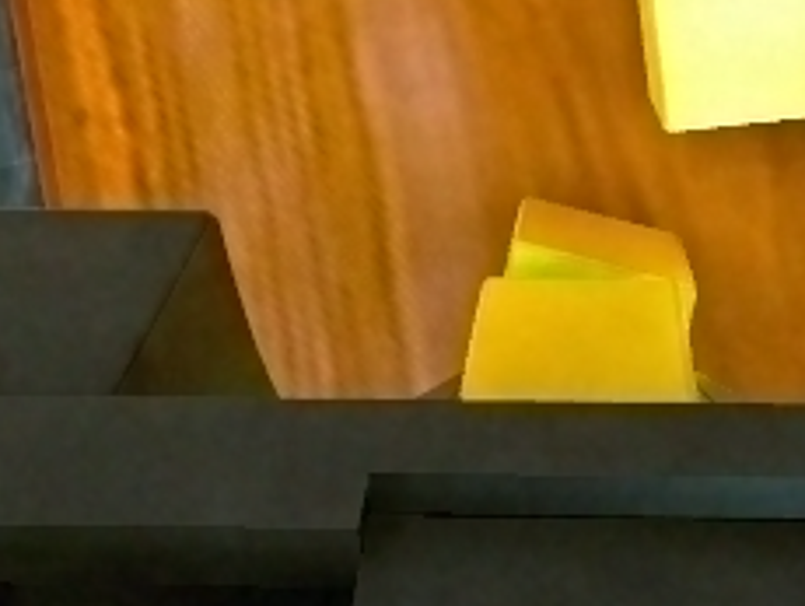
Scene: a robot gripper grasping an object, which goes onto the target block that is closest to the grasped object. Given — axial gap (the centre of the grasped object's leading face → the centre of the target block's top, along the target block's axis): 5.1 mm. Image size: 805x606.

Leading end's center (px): (582, 372)
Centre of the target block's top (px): (583, 360)
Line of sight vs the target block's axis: 21 degrees
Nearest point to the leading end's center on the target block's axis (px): (583, 373)
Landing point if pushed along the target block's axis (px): (582, 358)
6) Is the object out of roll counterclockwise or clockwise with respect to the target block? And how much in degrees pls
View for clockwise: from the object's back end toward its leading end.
Counterclockwise, 14 degrees
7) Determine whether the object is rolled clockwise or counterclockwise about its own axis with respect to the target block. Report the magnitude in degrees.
Counterclockwise, 14 degrees
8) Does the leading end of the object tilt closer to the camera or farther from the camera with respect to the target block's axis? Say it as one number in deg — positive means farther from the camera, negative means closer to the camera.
-13
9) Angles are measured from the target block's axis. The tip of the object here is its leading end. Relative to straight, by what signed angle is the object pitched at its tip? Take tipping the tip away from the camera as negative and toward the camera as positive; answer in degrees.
+13°
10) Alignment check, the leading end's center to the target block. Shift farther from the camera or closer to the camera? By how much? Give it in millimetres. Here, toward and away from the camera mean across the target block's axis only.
Farther, 0.2 mm
